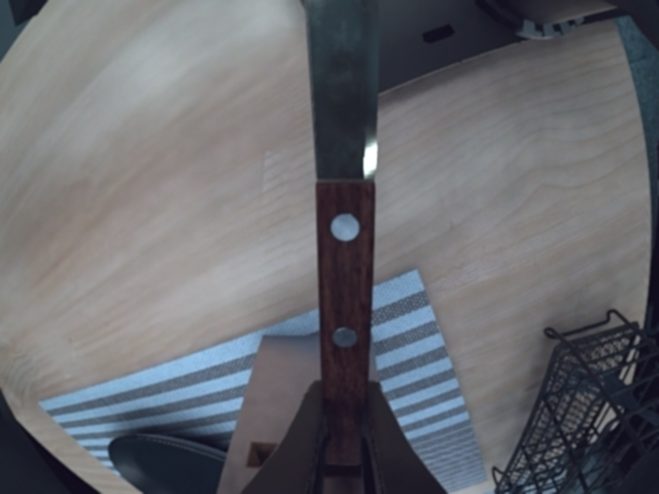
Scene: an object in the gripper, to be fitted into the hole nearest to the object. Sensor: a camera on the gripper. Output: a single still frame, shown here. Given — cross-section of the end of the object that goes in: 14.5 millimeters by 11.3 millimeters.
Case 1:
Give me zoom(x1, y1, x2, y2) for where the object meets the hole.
zoom(270, 334, 430, 494)
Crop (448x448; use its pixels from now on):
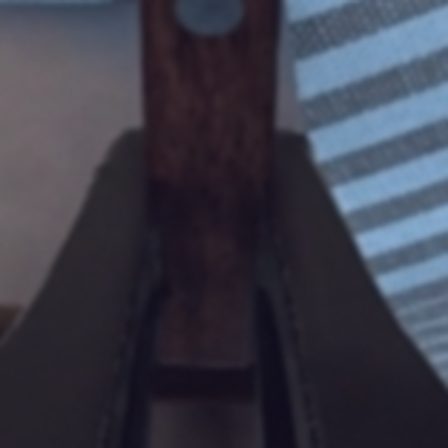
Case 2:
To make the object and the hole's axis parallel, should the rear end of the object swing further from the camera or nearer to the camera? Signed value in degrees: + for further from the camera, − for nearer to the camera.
0
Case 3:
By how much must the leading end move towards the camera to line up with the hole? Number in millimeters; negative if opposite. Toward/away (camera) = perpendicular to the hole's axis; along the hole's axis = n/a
-2.7
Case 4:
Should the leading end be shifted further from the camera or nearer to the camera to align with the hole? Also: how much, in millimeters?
Further, 2.7 mm
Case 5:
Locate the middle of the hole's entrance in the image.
(208, 347)
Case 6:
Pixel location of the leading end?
(206, 337)
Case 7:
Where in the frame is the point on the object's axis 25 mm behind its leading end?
(208, 231)
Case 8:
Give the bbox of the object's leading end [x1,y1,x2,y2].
[152, 305, 258, 371]
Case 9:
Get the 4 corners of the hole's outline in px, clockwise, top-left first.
(139, 299), (276, 297), (283, 395), (133, 397)
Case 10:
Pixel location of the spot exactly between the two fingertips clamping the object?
(209, 163)
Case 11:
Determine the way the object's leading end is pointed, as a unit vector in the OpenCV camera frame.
[0.02, 0.92, 0.40]
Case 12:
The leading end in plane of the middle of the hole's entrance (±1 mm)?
No
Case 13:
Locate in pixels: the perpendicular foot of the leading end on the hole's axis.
(207, 321)
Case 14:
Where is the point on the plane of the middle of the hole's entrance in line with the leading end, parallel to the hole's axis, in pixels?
(206, 363)
